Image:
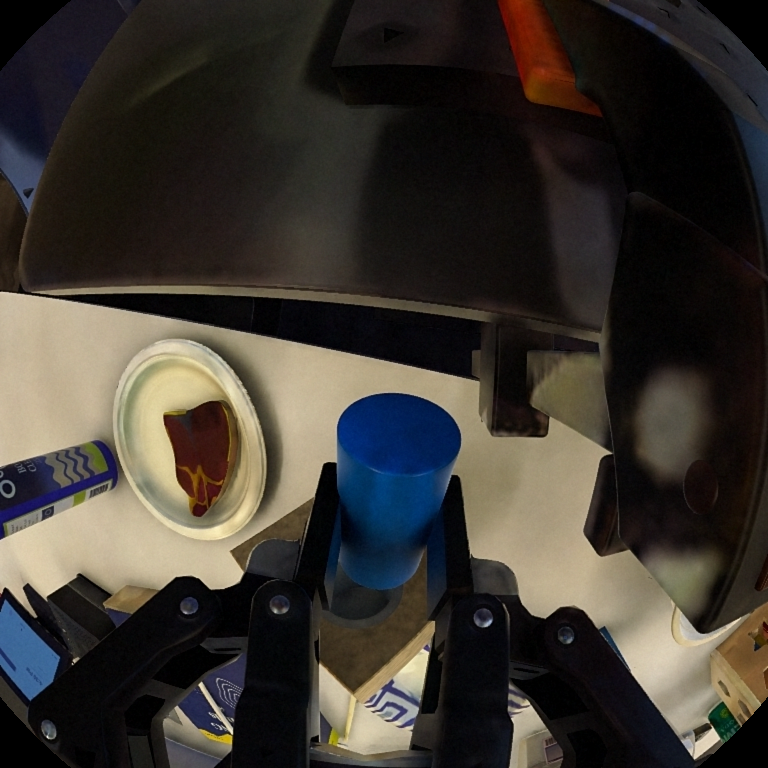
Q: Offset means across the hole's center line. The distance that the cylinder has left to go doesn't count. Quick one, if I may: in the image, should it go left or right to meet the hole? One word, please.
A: left
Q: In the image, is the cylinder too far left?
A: No
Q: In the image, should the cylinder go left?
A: Yes
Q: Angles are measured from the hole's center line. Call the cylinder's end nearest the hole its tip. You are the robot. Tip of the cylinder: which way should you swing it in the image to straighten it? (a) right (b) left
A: a
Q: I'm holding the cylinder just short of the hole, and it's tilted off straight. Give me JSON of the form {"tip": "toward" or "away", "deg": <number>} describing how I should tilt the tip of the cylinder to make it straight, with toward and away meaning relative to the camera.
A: {"tip": "toward", "deg": 3}
